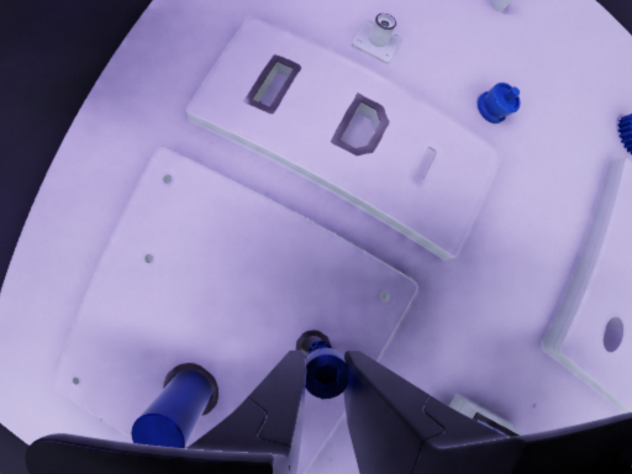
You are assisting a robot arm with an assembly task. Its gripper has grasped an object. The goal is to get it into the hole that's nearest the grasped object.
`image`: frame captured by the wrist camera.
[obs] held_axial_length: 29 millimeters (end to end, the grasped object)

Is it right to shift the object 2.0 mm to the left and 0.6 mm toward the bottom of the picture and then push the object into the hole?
Not yet. Tilt the object's back end 3° to the right, pivoting on its leading end. Then make that move, and slide it straight in.

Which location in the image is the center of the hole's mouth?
(313, 347)

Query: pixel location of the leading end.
(321, 351)

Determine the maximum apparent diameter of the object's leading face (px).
24 px

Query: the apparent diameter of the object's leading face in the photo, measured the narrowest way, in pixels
23 px

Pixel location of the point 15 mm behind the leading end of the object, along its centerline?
(322, 363)

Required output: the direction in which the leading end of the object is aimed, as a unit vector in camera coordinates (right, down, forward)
[0.10, -0.10, 0.99]

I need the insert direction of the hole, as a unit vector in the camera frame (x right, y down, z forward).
[0.05, -0.10, 0.99]

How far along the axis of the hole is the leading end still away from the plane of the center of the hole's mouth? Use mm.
Unclear when looking along the axis: roughly 3 to 18 mm. A look from the side would settle it.

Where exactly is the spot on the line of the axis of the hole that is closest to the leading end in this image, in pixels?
(315, 353)

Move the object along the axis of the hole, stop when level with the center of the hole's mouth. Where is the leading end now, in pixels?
(318, 346)

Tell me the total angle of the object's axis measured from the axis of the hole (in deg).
3°
